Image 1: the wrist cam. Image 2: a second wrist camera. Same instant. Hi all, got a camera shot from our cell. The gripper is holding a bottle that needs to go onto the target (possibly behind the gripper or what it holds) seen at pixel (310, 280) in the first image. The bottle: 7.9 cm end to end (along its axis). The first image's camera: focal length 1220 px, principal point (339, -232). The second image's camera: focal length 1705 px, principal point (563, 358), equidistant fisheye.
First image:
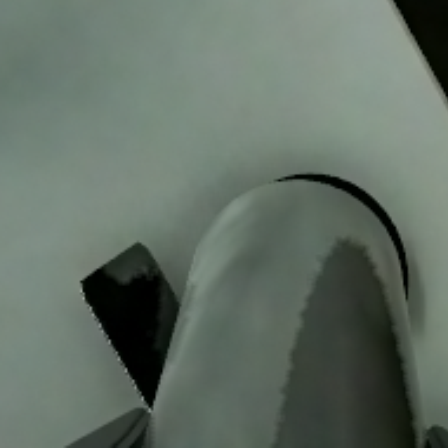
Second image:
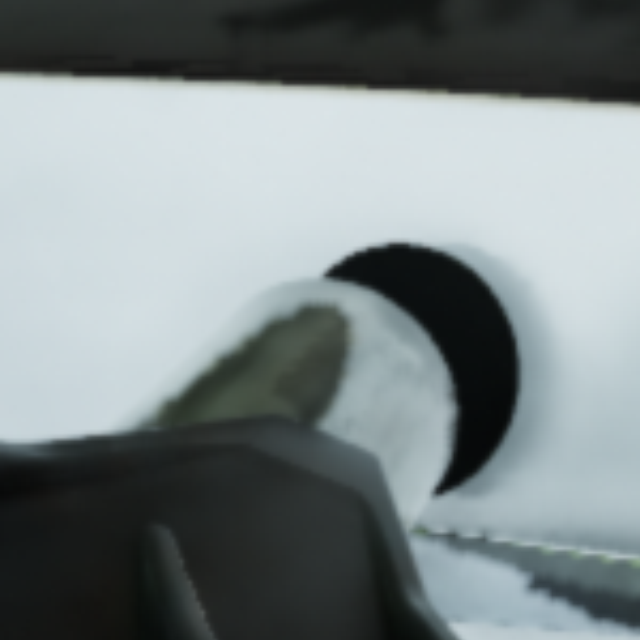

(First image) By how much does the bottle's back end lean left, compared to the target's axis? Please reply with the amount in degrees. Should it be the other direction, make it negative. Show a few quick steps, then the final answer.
Leading end at (296, 286)
30 mm back along its center line: (290, 385)
If it were straight, that would be at (338, 304)
The difference has a component of 44.1 px left
At about 7.74 px/mm, that's 44.1 / 7.74 = 5.7 mm
Its back end leans asin(5.7 / 30) = 11° that way, so its leading end points right
So: 11
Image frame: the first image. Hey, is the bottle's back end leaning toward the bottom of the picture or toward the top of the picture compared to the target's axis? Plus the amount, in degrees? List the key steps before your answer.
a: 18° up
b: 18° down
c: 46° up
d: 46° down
Leading end at (296, 286)
30 mm back along its center line: (290, 385)
If it were straight, that would be at (338, 304)
The difference has a component of 81.5 px toward the bottom of the picture
At about 8.66 px/mm, that's 81.5 / 8.66 = 9.4 mm
Its back end leans asin(9.4 / 30) = 18° that way, so its leading end points toward the top of the picture
So: b
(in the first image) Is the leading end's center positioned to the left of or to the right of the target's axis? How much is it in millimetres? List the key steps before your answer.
Leading end at (296, 286), target at (310, 280)
Gap along the axis ≈ 13.0 mm
Pushed straight on, it lands at (281, 280)
Its miss has a component of 29.2 px left
Scale that way ≈ 6.12 px/mm
Offset = 29.2 / 6.12 = 4.8 mm
So: 4.8 mm left
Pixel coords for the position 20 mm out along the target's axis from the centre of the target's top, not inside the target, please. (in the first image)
(336, 290)
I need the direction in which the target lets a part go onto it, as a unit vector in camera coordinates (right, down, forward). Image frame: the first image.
[-0.21, 0.32, 0.92]
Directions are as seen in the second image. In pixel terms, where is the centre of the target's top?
(395, 373)
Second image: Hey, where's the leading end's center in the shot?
(327, 406)
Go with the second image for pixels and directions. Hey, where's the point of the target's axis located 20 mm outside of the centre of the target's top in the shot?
(321, 375)
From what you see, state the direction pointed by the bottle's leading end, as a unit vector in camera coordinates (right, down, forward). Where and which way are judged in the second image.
[0.18, -0.34, 0.92]
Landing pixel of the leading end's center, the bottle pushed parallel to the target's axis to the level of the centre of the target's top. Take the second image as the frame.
(375, 403)
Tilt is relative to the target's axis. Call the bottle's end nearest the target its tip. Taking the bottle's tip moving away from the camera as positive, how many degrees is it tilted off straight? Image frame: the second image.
8°
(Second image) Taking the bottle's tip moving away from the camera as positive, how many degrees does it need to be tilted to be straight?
-8°
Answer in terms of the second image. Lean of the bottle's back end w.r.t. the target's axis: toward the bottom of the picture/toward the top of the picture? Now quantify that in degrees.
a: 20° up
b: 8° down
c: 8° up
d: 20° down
d
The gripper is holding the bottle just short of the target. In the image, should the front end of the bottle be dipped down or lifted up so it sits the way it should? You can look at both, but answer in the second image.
down
